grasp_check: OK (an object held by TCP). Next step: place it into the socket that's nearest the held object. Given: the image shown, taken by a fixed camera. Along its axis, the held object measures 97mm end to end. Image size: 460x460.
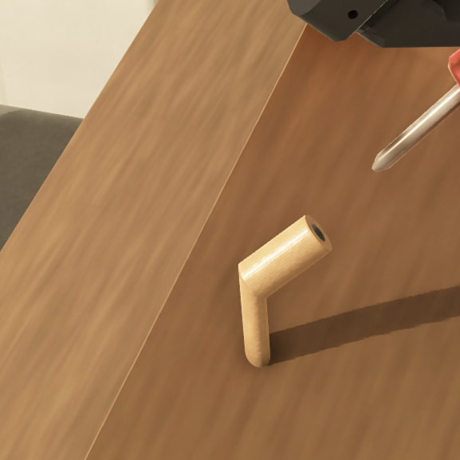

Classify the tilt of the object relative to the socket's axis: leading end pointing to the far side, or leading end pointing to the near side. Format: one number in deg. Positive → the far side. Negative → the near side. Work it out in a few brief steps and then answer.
Leading end at (373, 169)
20 mm back along its center line: (428, 124)
If it were straight, that would be at (431, 127)
The difference has a component of 0.5 px to the near side
At about 0.66 px/mm, that's 0.5 / 0.66 = 0.8 mm
Its back end leans asin(0.8 / 20) = 2° that way, so its leading end points to the far side
Answer: 2

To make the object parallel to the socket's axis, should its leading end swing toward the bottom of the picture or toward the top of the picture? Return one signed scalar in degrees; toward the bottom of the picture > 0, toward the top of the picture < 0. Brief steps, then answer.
Leading end at (373, 169)
20 mm back along its center line: (428, 124)
If it were straight, that would be at (431, 127)
The difference has a component of 4.4 px toward the top of the picture
At about 3.66 px/mm, that's 4.4 / 3.66 = 1.2 mm
Its back end leans asin(1.2 / 20) = 3° that way, so its leading end points toward the bottom of the picture
Answer: -3

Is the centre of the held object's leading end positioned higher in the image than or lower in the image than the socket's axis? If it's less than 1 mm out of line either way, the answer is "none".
higher

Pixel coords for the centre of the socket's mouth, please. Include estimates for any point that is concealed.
(318, 232)

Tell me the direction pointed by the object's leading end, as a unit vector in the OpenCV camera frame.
[-0.72, 0.62, 0.33]

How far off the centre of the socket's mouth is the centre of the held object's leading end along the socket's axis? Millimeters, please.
23.9 mm

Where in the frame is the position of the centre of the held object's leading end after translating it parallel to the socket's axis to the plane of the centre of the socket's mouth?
(306, 219)
